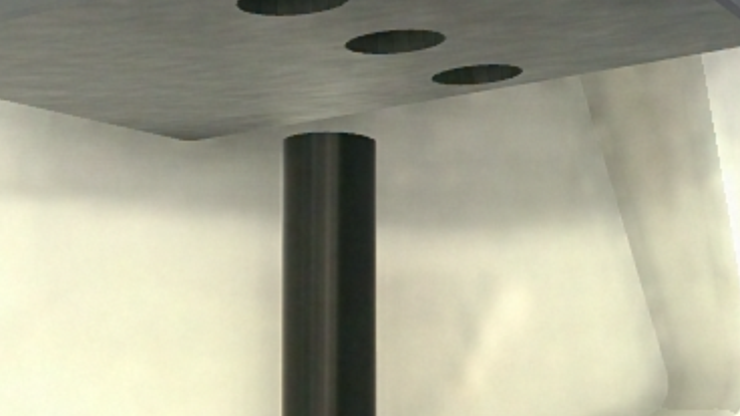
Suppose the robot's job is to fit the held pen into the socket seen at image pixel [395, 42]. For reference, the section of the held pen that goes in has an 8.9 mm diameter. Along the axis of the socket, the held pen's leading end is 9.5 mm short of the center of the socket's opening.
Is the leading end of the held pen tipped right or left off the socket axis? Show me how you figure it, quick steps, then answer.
Leading end at [328, 142]
20 mm back along its center line: [328, 352]
If it were straight, that would be at [344, 352]
The difference has a component of 15.5 px left
At about 10.63 px/mm, that's 15.5 / 10.63 = 1.5 mm
Its back end leans asin(1.5 / 20) = 4° that way, so its leading end points right
Answer: Right
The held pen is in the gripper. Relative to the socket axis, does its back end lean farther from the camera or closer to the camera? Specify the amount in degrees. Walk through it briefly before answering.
If it were straight, the held pen would be seen about 80° from end-on
It's seen about 78° from end-on
Its back end leans 80 - 78 = 2° closer to the camera, so its leading end points farther from the camera
Answer: Closer, 2°
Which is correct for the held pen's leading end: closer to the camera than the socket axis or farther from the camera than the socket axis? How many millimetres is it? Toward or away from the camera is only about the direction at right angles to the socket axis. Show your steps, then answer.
Leading end at [328, 142], socket at [395, 42]
Gap along the axis ≈ 9.5 mm
Pushed straight in, it lands at [321, 43]
Its miss has a component of 4.3 px closer to the camera
Scale that way ≈ 2.45 px/mm
Offset = 4.3 / 2.45 = 1.8 mm
Answer: Closer, 1.8 mm
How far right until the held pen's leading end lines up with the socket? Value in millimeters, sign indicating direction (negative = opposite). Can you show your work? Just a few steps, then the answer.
Leading end at [328, 142], socket at [395, 42]
Gap along the axis ≈ 9.5 mm
Pushed straight in, it lands at [321, 43]
Its miss has a component of 73.7 px left
Scale that way ≈ 10.48 px/mm
Offset = 73.7 / 10.48 = 7.0 mm
Answer: +7.0
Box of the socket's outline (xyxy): [345, 29, 445, 54]
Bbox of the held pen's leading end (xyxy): [281, 131, 375, 152]
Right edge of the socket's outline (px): [446, 38]
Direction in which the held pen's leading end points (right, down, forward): [0.00, -1.00, 0.07]
